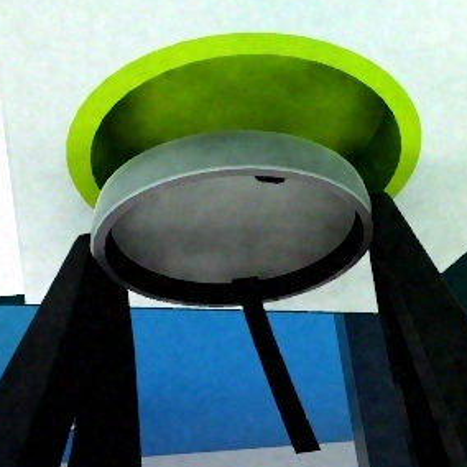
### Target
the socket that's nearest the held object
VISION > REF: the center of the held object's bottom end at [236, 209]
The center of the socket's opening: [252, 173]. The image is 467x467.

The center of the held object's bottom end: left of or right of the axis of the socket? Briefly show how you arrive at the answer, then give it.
Leading end at [236, 209], socket at [252, 173]
Gap along the axis ≈ 4.2 mm
Pushed straight in, it lands at [234, 190]
Its miss has a component of 19.2 px left
Scale that way ≈ 5.51 px/mm
Offset = 19.2 / 5.51 = 3.5 mm
Answer: Left

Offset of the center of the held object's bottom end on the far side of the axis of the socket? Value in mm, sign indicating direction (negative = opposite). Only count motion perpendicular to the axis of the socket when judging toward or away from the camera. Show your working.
Leading end at [236, 209], socket at [252, 173]
Gap along the axis ≈ 4.2 mm
Pushed straight in, it lands at [234, 190]
Its miss has a component of 15.4 px farther from the camera
Scale that way ≈ 3.25 px/mm
Offset = 15.4 / 3.25 = 4.7 mm
Answer: 4.7

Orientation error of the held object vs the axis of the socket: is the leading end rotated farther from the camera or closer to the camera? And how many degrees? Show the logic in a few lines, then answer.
Leading end at [236, 209]
30 mm back along its center line: [248, 371]
If it were straight, that would be at [247, 371]
The difference has a component of 0.1 px farther from the camera
At about 1.93 px/mm, that's 0.1 / 1.93 = 0.1 mm
Its back end leans asin(0.1 / 30) = 0° that way
Answer: 0°

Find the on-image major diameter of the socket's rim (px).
310

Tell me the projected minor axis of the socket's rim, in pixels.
193

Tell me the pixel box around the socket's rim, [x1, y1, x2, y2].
[91, 54, 401, 248]

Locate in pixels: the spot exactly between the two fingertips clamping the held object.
[239, 227]

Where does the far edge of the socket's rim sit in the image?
[257, 247]

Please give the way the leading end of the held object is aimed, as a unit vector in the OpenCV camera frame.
[-0.14, -0.85, 0.51]
